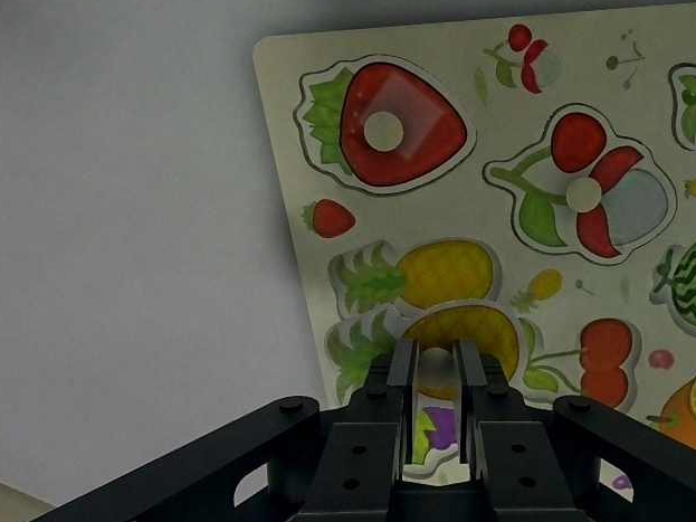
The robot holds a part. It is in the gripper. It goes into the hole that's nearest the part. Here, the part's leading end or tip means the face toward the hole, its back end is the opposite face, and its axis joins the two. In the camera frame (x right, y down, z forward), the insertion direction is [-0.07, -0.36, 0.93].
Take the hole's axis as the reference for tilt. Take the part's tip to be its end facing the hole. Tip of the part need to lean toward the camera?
Yes

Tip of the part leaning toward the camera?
No

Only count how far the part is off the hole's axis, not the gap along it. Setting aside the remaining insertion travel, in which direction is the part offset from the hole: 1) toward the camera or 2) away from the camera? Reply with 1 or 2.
2

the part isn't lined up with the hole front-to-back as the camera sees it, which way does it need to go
forward, toward the camera

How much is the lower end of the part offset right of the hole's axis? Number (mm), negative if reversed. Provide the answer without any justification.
4.1

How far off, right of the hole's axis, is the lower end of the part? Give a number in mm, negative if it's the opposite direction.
4.1

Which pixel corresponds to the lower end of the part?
(428, 354)

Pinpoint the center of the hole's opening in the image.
(417, 285)

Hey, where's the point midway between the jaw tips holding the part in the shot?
(435, 376)

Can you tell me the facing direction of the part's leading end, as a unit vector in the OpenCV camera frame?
[-0.06, 0.03, 1.00]

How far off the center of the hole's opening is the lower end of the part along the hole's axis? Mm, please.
35.9 mm

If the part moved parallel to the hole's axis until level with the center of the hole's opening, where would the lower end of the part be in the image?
(427, 307)

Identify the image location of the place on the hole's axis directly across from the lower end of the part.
(416, 329)
